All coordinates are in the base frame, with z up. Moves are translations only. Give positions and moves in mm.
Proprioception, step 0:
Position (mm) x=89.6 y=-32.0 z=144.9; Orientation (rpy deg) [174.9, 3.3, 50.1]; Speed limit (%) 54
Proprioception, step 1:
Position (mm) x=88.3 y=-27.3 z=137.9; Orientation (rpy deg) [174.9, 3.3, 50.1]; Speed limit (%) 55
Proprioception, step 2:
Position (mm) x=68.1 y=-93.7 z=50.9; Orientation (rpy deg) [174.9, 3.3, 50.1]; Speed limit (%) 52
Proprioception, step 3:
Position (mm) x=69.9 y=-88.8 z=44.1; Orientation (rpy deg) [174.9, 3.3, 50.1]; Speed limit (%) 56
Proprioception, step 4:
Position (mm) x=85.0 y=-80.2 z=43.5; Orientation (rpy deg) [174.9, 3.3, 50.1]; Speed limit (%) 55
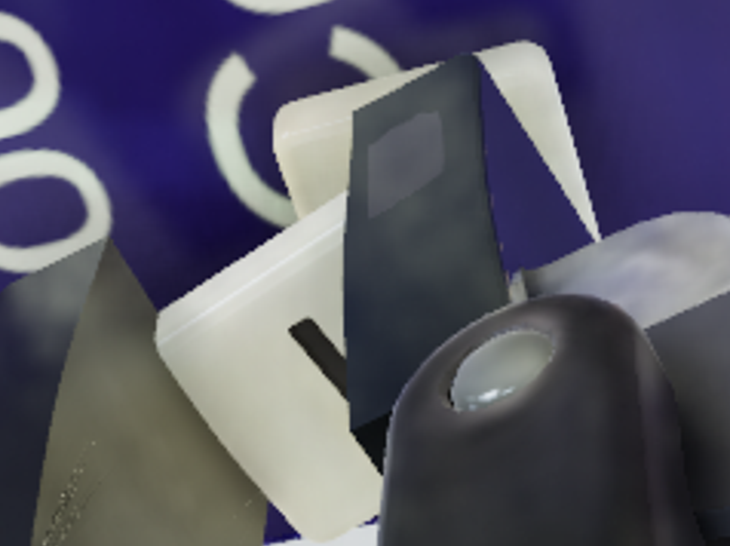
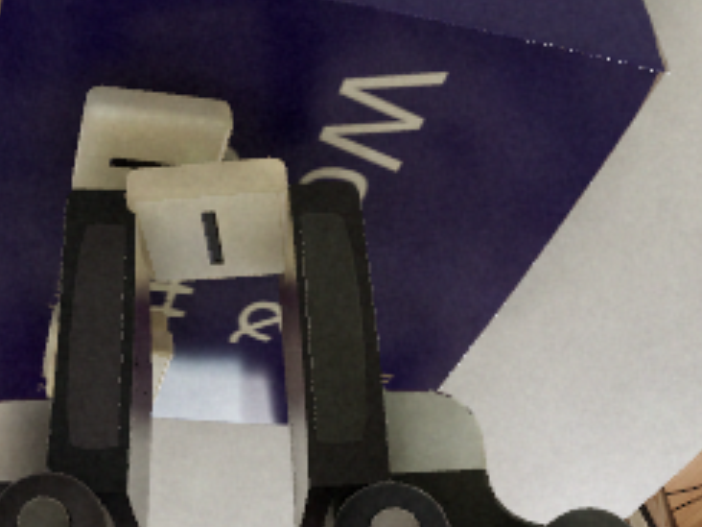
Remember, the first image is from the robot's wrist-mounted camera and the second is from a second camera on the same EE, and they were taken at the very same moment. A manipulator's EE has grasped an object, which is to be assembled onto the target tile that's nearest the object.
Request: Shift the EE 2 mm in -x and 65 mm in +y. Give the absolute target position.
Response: x=83.0 y=-15.2 z=43.5
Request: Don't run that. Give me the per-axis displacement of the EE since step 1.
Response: x=-3.3 y=-52.9 z=-94.4
